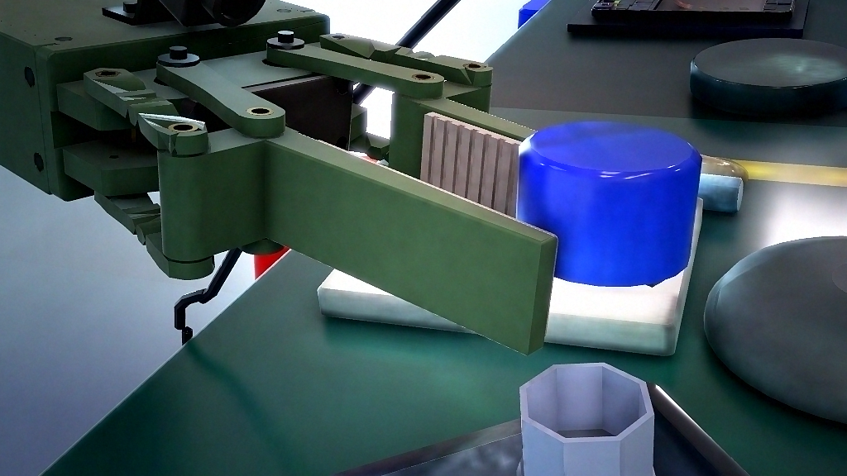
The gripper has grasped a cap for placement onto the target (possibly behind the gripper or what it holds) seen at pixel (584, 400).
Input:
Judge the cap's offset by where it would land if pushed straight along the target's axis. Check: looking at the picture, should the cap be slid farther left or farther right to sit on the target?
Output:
Farther left

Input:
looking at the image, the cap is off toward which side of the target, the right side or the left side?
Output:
the right side

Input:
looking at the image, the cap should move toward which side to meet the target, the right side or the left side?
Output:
the left side

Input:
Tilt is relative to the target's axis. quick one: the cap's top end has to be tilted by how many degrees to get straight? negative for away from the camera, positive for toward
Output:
+4°

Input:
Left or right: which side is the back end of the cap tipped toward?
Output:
Right

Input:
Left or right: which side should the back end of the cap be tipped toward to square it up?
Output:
Left

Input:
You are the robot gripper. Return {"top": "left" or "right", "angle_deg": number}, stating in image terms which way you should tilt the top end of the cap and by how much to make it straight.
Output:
{"top": "left", "angle_deg": 4}

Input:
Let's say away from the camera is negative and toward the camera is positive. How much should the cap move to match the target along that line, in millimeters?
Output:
+5.7 mm
